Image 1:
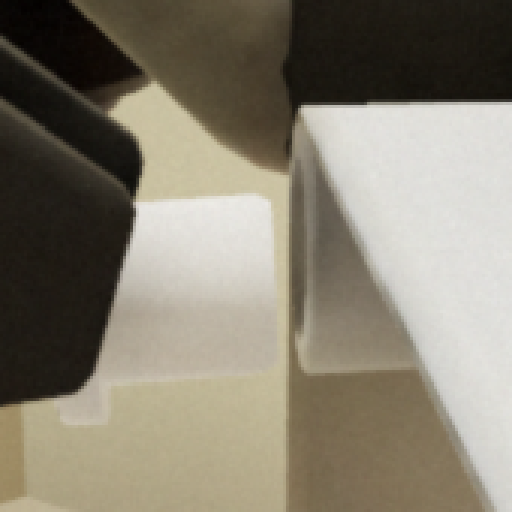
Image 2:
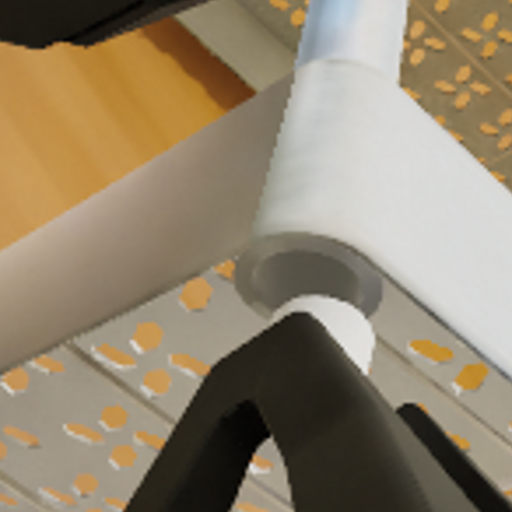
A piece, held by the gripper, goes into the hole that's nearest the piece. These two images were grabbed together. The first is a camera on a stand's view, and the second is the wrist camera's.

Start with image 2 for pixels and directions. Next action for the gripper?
Tilt the piece's rear end 3.1° right, pivoting on its leading end. Shift the piece 3.0 mm left and 4.4 mm closer to the camera. Then push it straight in.
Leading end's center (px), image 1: (274, 283)
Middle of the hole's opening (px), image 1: (300, 248)
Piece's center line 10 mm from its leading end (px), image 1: (135, 293)
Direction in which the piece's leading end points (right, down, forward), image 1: [0.98, -0.05, -0.21]
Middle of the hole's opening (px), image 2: (306, 287)
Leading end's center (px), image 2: (323, 327)
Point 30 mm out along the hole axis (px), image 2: (263, 489)
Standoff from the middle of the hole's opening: 2.2 mm
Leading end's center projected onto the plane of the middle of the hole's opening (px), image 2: (326, 313)
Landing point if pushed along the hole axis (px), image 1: (305, 281)

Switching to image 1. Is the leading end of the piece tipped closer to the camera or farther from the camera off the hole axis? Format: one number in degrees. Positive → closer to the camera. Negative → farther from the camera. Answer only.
+2.8

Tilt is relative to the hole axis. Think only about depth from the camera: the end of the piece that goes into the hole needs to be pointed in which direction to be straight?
Away from the camera
